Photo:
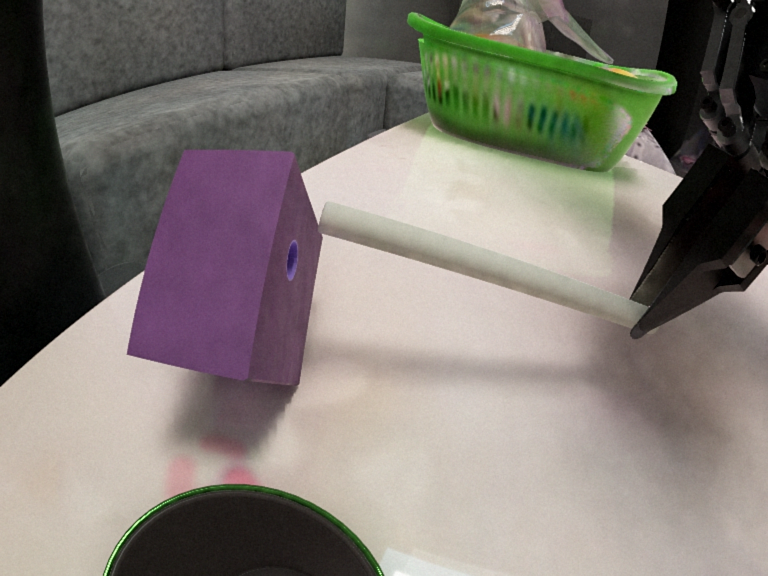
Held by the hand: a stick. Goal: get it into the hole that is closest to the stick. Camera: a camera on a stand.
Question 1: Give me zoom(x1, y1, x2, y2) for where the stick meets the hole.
zoom(260, 120, 470, 330)
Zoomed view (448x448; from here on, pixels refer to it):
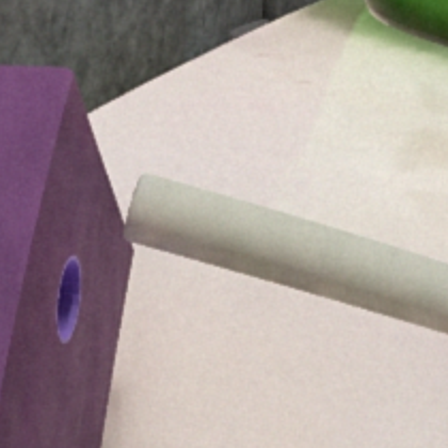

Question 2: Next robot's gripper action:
Tilt the stick's back end 9.7° toward the top of the picture and 6.4° to the near side, pivoting on its leading end. Move the stick 10.9 mm toward the bottom of the picture and 3.7 mm to the near side. Then guide it straight in.
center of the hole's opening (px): [69, 299]
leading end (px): [132, 205]
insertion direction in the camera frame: [-0.99, -0.12, 0.02]
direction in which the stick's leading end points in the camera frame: [-0.96, -0.27, -0.11]
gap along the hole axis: 5.1 mm
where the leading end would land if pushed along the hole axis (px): [88, 201]
